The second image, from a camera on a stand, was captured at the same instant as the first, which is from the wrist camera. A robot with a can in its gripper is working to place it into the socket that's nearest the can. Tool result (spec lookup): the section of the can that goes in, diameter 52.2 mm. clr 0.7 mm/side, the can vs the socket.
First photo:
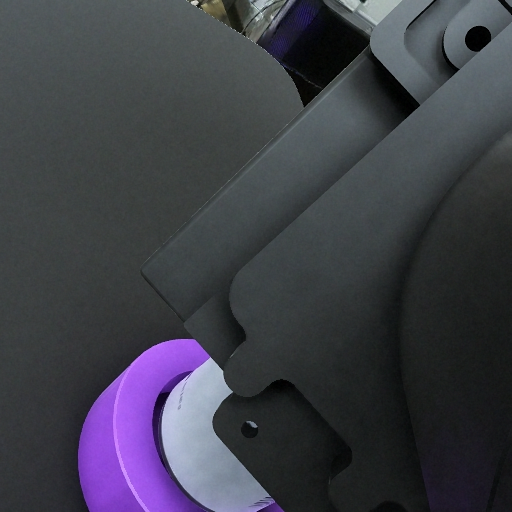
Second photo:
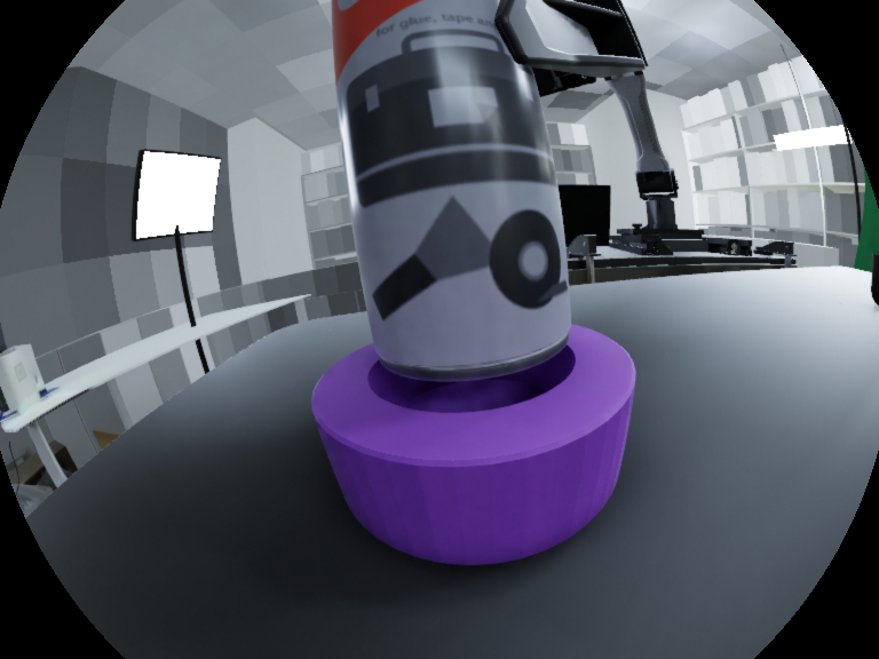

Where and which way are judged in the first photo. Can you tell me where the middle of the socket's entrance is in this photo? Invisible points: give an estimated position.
x=216, y=435
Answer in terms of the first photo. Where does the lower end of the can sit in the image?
x=218, y=443
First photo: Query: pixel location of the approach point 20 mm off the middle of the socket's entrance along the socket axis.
x=247, y=412
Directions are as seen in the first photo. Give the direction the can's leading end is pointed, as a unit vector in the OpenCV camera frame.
[-0.61, 0.57, 0.55]
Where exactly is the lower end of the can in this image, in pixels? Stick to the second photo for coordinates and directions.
x=473, y=341
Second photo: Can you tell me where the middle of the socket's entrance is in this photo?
x=470, y=358
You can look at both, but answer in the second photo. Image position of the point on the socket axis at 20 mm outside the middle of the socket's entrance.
x=461, y=281
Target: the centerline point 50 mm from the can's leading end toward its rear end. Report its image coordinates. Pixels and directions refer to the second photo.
x=446, y=155
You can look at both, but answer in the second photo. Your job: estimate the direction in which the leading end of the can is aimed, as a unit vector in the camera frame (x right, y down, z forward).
[0.15, 0.96, 0.25]
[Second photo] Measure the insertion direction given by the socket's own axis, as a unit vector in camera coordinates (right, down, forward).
[0.13, 0.96, 0.26]
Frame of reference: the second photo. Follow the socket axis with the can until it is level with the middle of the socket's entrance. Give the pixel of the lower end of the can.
x=474, y=352
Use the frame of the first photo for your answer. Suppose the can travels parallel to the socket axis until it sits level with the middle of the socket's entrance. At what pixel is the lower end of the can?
x=214, y=446
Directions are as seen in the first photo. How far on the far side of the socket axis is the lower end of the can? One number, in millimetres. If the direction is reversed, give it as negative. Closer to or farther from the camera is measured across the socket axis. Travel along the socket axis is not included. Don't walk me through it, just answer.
-4
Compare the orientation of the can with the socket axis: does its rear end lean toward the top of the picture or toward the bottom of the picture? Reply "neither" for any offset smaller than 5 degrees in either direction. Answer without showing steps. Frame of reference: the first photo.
neither
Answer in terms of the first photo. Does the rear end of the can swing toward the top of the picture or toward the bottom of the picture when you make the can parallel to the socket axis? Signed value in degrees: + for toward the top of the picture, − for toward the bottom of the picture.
+1
